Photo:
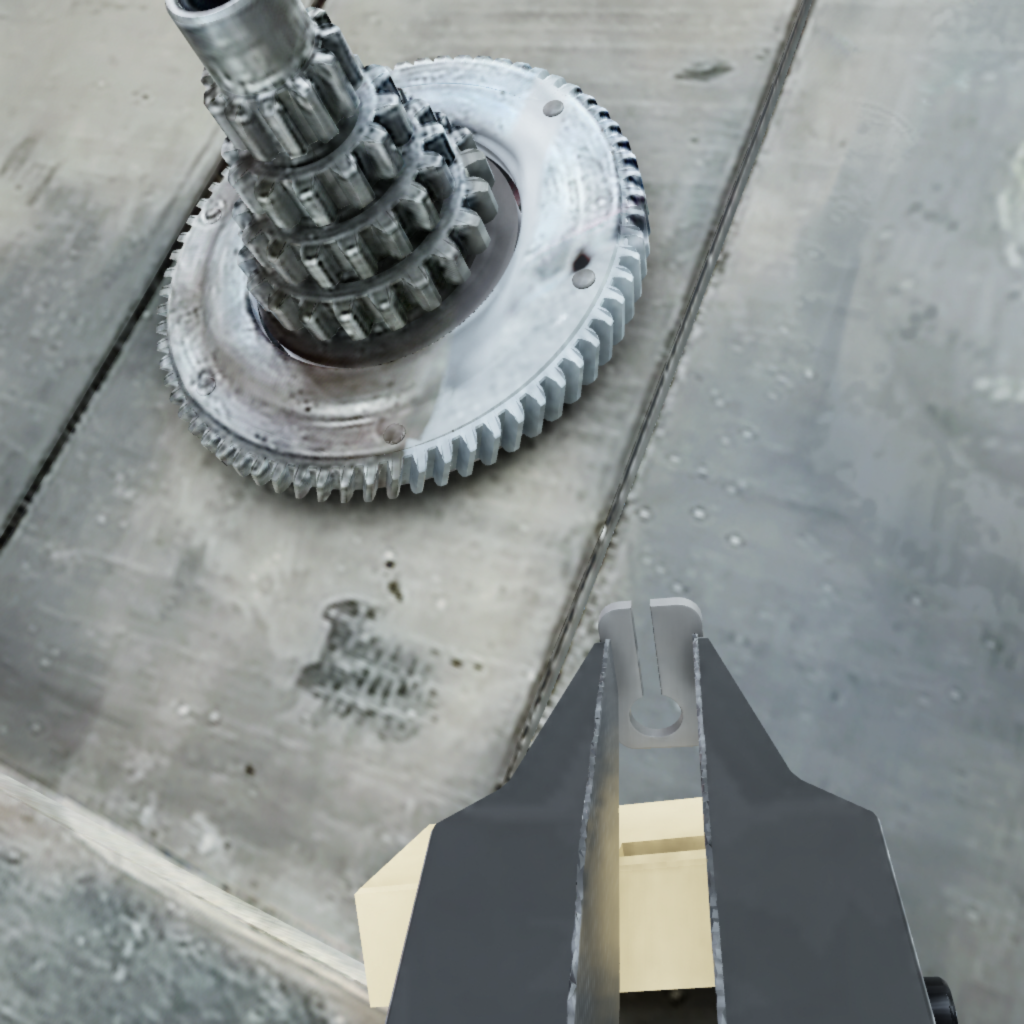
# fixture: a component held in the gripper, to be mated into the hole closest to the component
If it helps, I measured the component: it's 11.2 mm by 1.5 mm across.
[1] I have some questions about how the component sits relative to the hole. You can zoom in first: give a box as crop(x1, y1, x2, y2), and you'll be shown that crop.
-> crop(470, 520, 880, 930)
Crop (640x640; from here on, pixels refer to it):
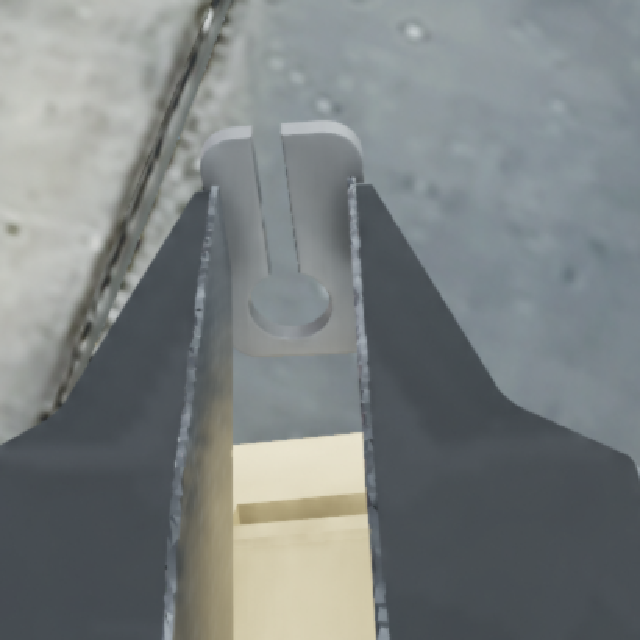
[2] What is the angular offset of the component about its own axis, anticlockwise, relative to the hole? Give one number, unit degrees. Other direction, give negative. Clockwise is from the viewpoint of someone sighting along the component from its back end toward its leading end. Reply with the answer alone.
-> 0.5
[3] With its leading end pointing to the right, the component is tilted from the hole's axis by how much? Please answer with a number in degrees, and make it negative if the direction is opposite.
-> -1.4
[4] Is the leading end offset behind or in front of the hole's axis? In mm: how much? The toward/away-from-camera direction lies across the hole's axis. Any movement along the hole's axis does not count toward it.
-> 0.4 mm behind
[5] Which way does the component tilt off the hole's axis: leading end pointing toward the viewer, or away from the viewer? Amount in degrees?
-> 27.9 degrees away
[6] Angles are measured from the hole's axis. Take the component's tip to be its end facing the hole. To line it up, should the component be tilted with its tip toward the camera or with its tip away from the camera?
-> Tilt it 27.9° with its tip toward the camera.
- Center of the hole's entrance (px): [334, 505]
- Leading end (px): [305, 350]
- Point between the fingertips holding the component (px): [287, 197]
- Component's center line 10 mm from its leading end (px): [290, 238]
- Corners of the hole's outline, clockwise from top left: [237, 504], [438, 485], [439, 507], [228, 526]
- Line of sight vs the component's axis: 51.4 degrees
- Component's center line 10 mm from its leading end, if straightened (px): [283, 215]
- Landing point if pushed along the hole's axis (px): [330, 504]
